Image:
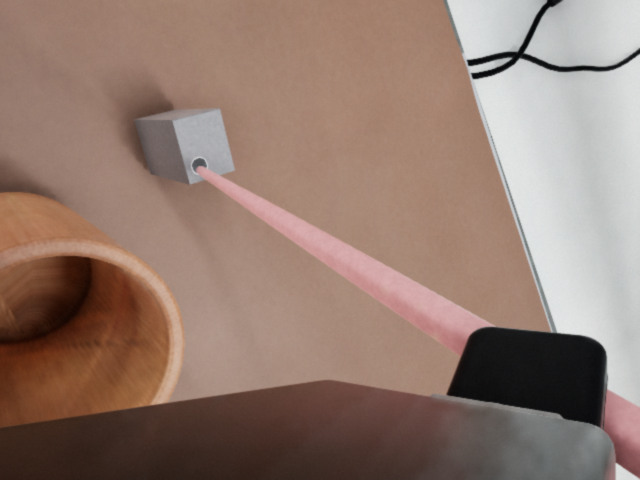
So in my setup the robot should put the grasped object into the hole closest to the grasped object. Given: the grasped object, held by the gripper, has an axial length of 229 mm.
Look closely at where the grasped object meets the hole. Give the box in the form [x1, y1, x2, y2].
[150, 120, 250, 220]
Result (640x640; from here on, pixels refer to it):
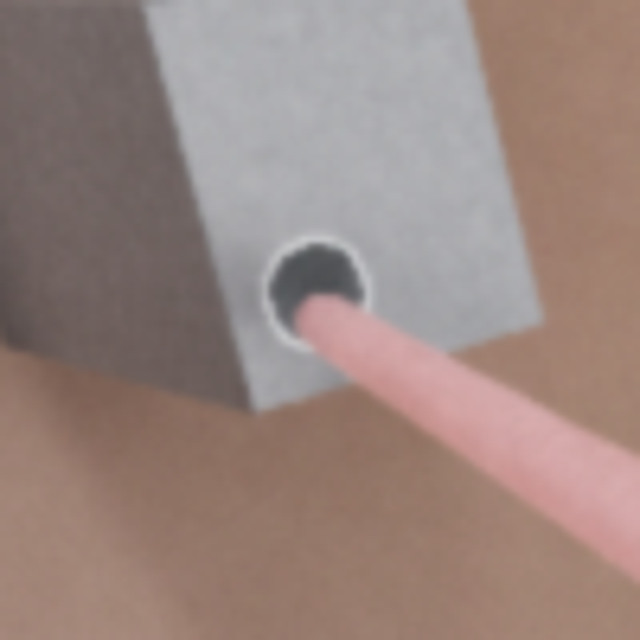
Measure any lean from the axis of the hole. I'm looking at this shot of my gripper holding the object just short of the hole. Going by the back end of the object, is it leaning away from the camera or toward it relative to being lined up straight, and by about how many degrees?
Toward the camera, 4°
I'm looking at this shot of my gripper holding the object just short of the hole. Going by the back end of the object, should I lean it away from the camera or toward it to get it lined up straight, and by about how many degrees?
Away from the camera, 4°
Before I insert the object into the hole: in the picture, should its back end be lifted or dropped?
Lifted
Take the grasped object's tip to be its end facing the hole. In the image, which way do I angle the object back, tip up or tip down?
Tip down
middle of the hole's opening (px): (317, 293)
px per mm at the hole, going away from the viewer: 13.0
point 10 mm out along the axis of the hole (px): (371, 303)
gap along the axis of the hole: 0.0009 m
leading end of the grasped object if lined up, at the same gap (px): (322, 294)
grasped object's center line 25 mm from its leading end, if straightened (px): (457, 345)
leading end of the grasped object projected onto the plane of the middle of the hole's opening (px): (310, 315)
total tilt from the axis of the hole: 8°
